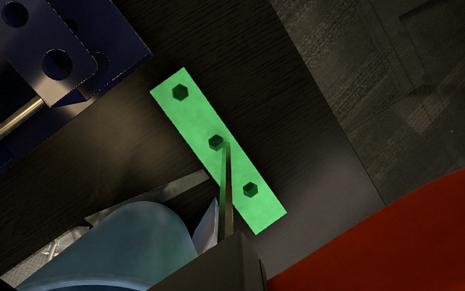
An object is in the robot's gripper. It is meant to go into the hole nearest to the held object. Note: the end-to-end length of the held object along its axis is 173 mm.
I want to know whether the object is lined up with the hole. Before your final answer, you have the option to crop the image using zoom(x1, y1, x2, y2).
zoom(170, 90, 270, 190)
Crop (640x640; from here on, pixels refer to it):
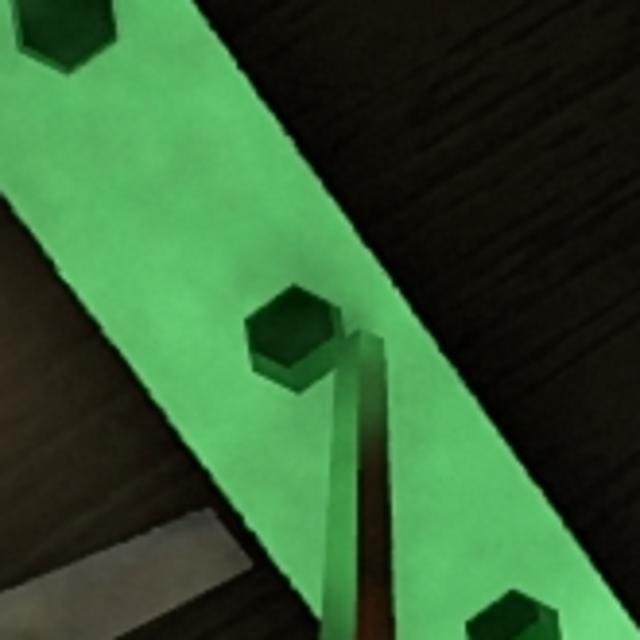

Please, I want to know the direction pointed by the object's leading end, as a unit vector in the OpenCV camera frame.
[-0.05, -0.18, 0.98]

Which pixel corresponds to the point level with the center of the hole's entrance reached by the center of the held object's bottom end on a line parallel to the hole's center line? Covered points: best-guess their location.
(360, 352)

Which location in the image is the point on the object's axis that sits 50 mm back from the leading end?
(390, 495)

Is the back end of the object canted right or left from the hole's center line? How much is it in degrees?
left, 4°

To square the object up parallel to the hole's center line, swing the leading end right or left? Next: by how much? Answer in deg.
left, 4°

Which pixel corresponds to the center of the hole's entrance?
(296, 339)

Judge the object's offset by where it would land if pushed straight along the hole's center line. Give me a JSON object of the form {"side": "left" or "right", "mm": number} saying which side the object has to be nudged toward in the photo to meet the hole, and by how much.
{"side": "left", "mm": 5.4}

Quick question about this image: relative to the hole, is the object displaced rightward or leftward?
It's displaced rightward.

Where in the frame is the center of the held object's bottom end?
(361, 352)

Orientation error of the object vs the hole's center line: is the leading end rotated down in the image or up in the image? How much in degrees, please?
up, 1°

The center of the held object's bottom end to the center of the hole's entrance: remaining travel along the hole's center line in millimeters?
Hard to tell when looking along the axis: probably 0 to 9 mm. A side view would settle it.

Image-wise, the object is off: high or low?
Low

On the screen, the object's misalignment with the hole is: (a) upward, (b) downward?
(b) downward

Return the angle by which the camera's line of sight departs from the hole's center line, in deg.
10°
